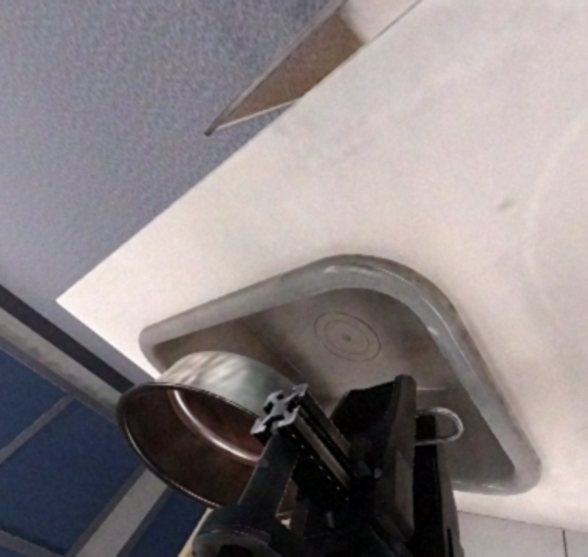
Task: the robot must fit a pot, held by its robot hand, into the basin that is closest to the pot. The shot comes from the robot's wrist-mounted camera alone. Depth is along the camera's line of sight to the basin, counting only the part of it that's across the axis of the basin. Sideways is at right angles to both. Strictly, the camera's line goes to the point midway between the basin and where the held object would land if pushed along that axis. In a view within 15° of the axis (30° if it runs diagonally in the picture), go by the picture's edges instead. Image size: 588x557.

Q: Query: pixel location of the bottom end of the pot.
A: (248, 410)
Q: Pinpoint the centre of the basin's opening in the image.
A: (307, 412)
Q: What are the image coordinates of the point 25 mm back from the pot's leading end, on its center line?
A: (218, 454)
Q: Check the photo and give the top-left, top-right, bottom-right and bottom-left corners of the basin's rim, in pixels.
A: (133, 348), (392, 268), (534, 496), (277, 463)
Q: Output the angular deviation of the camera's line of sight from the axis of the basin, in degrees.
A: 69°
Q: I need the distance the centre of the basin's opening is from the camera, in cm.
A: 22.0 cm
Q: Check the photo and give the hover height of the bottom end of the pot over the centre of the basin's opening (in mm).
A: 21.0 mm
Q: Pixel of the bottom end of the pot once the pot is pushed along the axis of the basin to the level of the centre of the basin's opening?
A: (270, 377)
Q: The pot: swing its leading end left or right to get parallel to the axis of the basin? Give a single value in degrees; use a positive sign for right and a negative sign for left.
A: 1
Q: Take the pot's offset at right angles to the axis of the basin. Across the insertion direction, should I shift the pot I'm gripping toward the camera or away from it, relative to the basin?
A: I should shift it away from the camera.
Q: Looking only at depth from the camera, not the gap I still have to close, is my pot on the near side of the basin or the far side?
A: It's on the near side.
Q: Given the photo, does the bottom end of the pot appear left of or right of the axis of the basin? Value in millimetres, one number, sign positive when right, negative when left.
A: -30.6
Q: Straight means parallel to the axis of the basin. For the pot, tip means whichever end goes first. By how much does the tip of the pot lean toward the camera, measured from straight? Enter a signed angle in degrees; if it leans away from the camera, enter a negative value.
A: -11°
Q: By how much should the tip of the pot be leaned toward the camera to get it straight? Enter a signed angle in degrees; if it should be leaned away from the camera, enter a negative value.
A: 11°
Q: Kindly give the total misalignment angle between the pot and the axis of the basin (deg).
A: 11°
